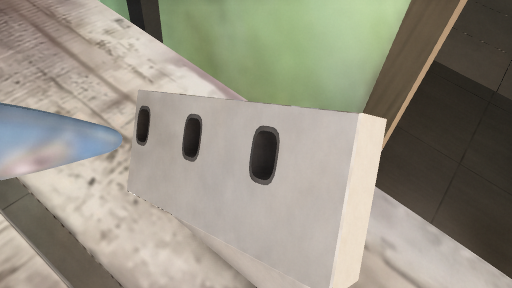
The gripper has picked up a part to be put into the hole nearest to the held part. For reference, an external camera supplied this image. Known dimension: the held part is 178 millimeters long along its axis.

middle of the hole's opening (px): [191, 137]
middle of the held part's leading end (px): [121, 139]
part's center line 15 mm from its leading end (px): [65, 140]
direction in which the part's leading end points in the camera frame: [0.67, -0.03, 0.75]

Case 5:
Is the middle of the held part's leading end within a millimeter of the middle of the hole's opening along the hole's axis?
no
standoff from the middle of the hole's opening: 25 mm
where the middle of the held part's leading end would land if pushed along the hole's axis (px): [190, 142]

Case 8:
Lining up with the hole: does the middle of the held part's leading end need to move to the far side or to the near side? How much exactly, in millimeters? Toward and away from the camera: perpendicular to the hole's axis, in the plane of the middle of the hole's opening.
0 mm

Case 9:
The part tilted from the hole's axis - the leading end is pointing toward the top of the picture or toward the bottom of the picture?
up

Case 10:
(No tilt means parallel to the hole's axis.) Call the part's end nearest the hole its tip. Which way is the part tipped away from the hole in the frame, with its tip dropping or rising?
rising
